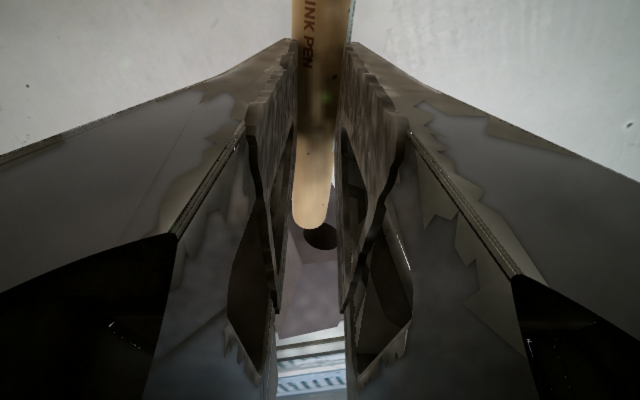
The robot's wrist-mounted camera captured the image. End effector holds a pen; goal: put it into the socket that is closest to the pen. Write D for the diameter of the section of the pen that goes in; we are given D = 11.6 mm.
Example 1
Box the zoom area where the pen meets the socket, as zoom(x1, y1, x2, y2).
zoom(210, 110, 380, 280)
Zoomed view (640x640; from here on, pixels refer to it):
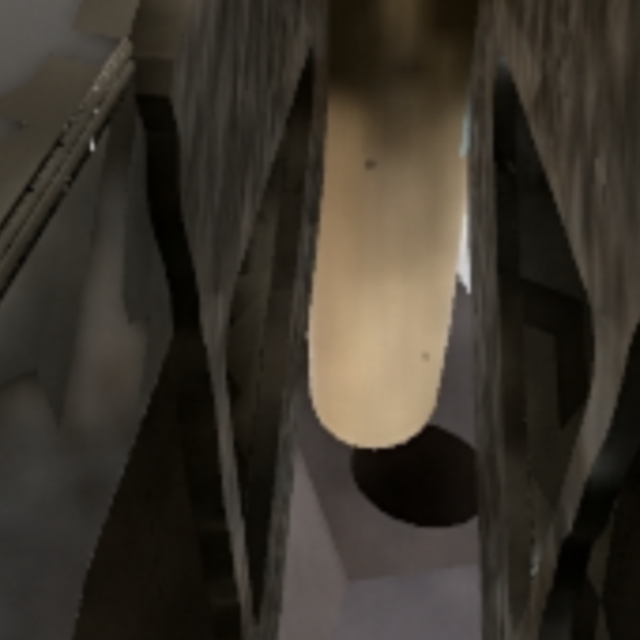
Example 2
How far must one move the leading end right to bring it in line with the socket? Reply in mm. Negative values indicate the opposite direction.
5
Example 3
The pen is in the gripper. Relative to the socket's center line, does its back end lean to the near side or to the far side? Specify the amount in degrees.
7 deg to the near side
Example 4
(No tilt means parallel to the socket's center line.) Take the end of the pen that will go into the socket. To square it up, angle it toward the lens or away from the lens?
Toward the lens
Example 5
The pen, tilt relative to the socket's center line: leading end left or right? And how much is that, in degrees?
8 deg right
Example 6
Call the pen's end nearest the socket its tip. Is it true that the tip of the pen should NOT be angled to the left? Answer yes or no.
no
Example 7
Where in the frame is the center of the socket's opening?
(421, 472)
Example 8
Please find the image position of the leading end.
(371, 422)
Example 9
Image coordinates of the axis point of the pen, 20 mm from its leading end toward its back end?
(383, 241)
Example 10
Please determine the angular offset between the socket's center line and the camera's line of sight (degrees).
45
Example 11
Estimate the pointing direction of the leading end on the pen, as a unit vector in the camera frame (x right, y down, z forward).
[-0.07, 0.71, 0.71]
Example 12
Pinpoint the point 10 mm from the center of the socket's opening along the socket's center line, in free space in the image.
(449, 389)
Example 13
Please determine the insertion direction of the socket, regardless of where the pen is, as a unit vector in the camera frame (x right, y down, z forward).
[-0.22, 0.74, 0.63]
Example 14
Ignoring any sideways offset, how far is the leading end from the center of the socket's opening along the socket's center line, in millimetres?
4 mm
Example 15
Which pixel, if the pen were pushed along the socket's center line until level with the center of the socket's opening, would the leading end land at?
(361, 457)
